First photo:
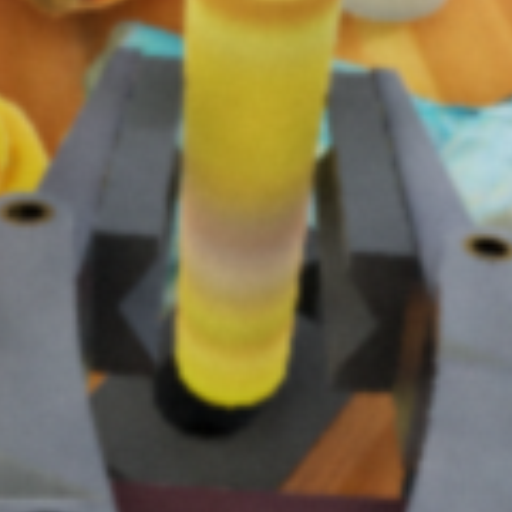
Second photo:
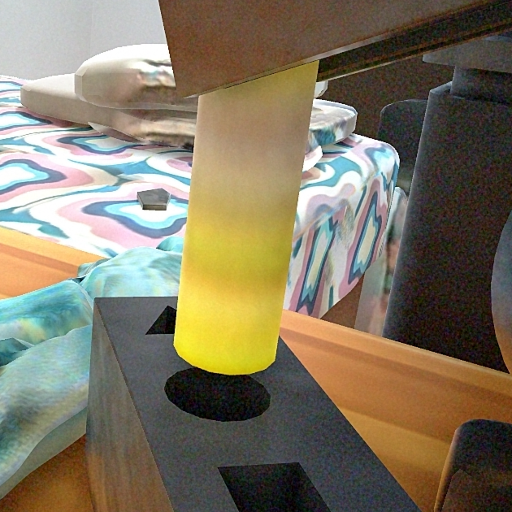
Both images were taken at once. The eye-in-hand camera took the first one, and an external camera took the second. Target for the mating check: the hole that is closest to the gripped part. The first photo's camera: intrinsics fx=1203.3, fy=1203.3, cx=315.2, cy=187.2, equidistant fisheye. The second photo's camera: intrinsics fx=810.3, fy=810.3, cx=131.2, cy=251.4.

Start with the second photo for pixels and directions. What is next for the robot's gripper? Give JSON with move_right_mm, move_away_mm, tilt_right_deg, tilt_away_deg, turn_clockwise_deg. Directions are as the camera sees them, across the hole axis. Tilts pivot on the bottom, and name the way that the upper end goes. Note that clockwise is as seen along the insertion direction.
{"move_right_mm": -0.4, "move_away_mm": -5.0, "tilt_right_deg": 0, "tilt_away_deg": 2, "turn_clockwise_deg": 0}
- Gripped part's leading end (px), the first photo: [231, 360]
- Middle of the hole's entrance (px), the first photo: [207, 390]
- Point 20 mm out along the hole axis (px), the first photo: [213, 335]
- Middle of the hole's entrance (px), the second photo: [217, 392]
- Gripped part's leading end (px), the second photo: [224, 349]
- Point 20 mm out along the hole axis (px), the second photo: [227, 307]
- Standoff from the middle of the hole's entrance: 7.9 mm
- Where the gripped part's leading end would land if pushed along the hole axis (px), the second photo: [220, 381]
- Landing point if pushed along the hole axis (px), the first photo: [229, 381]
